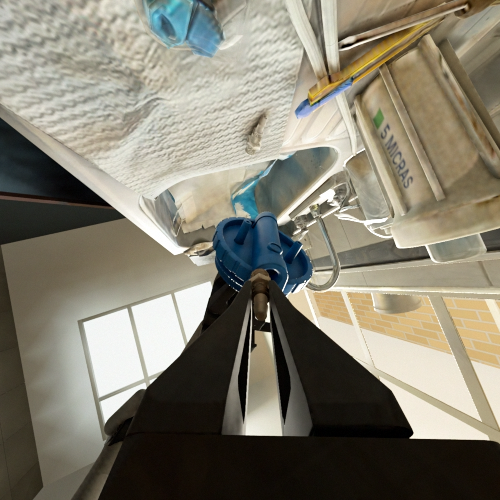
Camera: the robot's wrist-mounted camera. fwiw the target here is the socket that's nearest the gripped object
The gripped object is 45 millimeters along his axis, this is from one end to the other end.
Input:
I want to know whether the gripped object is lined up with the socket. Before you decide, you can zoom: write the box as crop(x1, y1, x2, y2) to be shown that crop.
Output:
crop(220, 230, 360, 370)
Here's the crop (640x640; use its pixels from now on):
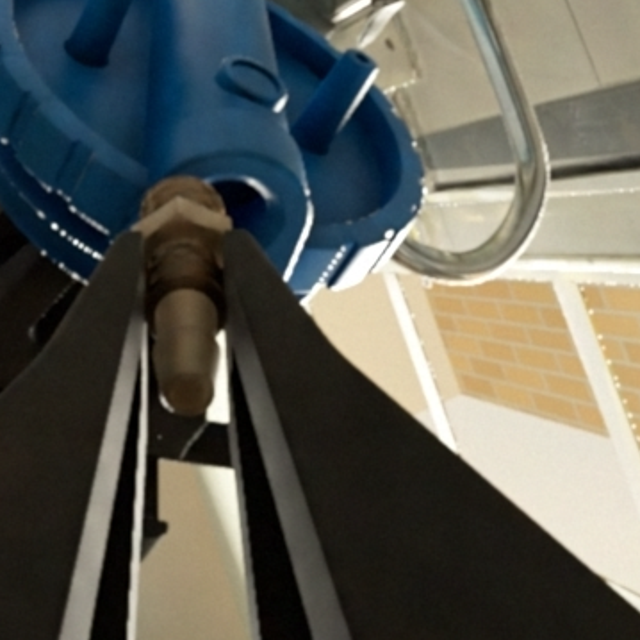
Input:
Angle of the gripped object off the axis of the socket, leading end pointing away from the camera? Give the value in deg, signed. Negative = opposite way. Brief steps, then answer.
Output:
Leading end at x=182, y=212
30 mm back along its center line: x=186, y=319
If it were straight, that would be at x=182, y=364
The difference has a component of 39.0 px towards the camera
At about 5.43 px/mm, that's 39.0 / 5.43 = 7.2 mm
Its back end leans asin(7.2 / 30) = 14° that way, so its leading end points away from the camera
=> 14
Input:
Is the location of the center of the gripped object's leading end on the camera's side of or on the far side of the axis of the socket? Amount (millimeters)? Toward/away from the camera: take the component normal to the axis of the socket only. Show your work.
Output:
Leading end at x=182, y=212, socket at x=228, y=218
Gap along the axis ≈ 8.1 mm
Pushed straight in, it lands at x=181, y=180
Its miss has a component of 38.7 px towards the camera
Scale that way ≈ 4.6 px/mm
Offset = 38.7 / 4.6 = 8.4 mm
=> 8.4 mm to the camera's side
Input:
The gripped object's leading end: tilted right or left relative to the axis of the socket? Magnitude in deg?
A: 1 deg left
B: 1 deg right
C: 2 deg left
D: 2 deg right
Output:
C
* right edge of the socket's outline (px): x=279, y=216
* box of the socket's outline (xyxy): [178, 178, 279, 255]
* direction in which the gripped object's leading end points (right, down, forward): [0.03, -0.31, 0.95]
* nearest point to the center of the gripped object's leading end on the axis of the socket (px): x=231, y=250
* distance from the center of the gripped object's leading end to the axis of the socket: 11.4 mm
